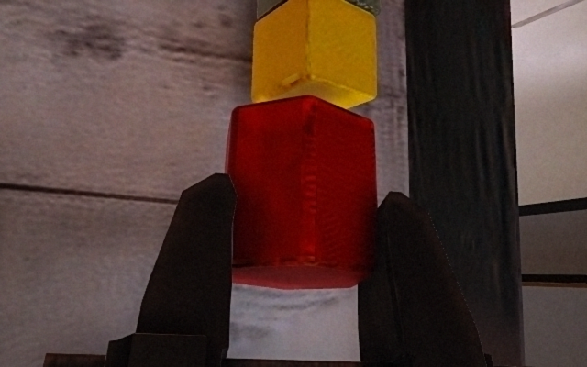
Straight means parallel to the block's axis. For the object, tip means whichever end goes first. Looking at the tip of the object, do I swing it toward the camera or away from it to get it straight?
Toward
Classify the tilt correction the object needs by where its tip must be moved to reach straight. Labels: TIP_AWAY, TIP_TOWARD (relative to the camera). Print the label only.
TIP_TOWARD
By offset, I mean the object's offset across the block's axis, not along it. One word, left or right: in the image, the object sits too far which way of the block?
left
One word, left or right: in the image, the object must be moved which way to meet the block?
right
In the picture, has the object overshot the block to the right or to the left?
It has overshot to the left.
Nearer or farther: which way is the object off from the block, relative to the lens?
Nearer
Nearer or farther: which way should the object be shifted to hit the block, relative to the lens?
Farther
